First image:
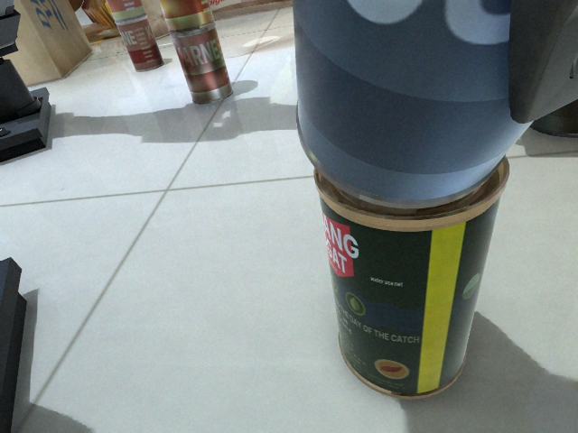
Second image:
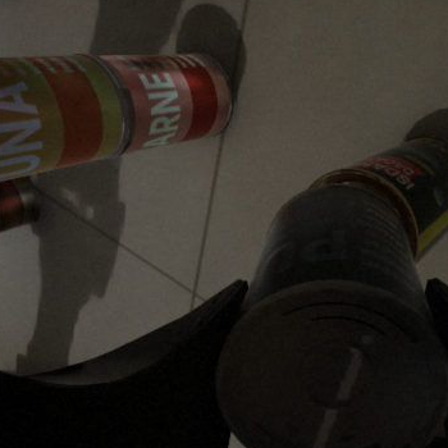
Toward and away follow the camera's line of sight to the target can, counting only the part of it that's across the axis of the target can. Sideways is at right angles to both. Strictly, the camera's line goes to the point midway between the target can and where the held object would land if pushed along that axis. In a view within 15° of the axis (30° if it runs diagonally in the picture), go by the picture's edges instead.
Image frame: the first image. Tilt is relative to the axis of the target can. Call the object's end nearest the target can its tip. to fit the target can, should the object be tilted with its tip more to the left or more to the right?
right
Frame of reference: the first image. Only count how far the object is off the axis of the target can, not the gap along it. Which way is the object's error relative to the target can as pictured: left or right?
Left
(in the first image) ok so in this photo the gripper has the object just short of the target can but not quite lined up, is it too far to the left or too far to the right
too far to the left
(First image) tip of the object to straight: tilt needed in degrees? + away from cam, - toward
-25.5°
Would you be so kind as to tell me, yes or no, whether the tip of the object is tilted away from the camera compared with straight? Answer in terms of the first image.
Yes
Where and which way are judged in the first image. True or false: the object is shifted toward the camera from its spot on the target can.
True
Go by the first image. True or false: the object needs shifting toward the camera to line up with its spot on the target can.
False
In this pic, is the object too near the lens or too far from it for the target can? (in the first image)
Too near
